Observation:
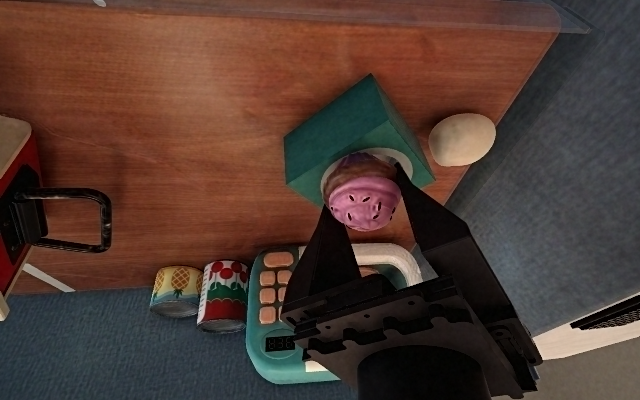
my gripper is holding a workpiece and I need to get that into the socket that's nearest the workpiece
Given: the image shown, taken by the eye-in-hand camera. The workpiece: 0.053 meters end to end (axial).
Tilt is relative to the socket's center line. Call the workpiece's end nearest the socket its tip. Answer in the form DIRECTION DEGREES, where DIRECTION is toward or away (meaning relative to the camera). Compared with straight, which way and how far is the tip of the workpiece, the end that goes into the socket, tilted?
away 2

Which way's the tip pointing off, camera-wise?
Away from the camera.

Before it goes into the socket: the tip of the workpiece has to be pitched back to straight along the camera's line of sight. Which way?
Toward the lens

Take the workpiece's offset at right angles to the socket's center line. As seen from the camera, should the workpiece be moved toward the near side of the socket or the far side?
far

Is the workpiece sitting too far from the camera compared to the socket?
No

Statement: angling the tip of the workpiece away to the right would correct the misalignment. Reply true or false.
false

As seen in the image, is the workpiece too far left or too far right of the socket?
Too far left
